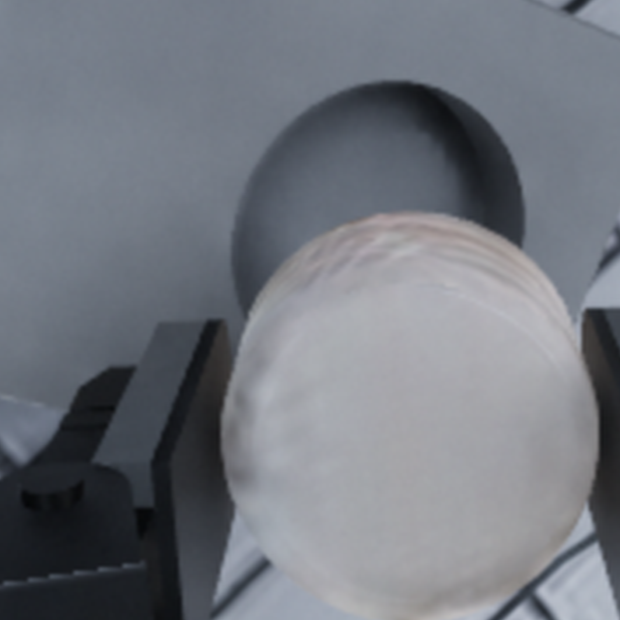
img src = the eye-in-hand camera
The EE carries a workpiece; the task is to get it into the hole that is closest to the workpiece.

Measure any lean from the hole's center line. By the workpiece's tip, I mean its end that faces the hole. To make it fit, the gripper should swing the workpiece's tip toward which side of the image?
Left
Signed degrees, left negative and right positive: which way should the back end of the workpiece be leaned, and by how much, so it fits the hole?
+24°
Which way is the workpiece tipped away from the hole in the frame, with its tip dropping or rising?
rising
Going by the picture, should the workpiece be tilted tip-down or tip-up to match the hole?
tip-down
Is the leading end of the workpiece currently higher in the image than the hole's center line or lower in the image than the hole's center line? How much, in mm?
lower, 6.9 mm
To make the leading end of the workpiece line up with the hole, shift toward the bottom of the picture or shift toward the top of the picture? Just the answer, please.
up
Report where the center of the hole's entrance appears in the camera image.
(384, 244)
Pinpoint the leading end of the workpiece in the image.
(408, 380)
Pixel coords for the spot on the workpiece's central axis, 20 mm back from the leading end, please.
(408, 462)
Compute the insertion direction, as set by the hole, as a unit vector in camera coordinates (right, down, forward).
[-0.36, -0.23, 0.90]
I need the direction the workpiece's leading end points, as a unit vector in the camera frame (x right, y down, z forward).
[0.04, -0.30, 0.95]
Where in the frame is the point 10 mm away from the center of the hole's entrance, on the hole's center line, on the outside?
(415, 263)
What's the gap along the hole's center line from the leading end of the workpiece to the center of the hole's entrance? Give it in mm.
31.0 mm
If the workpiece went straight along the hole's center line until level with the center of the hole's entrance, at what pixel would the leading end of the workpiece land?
(312, 302)
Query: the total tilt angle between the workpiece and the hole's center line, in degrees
24°
